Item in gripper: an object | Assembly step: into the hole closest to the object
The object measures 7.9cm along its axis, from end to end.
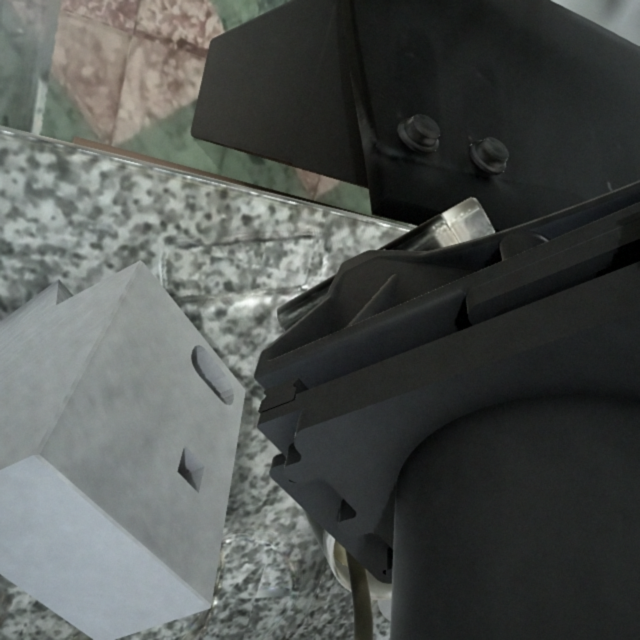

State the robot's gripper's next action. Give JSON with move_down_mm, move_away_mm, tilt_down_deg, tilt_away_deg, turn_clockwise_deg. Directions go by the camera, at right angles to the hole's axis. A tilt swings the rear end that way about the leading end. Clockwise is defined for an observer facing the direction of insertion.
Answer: {"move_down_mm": 1.8, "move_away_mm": -2.3, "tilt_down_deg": 5, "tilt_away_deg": 0, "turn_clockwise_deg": 0}
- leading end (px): (293, 334)
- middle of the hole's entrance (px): (213, 375)
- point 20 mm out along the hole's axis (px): (258, 355)
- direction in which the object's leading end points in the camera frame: [-0.84, 0.47, 0.27]
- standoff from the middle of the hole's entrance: 34.9 mm
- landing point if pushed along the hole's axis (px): (214, 370)
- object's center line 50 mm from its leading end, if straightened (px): (418, 277)
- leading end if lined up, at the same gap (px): (293, 339)
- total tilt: 5°
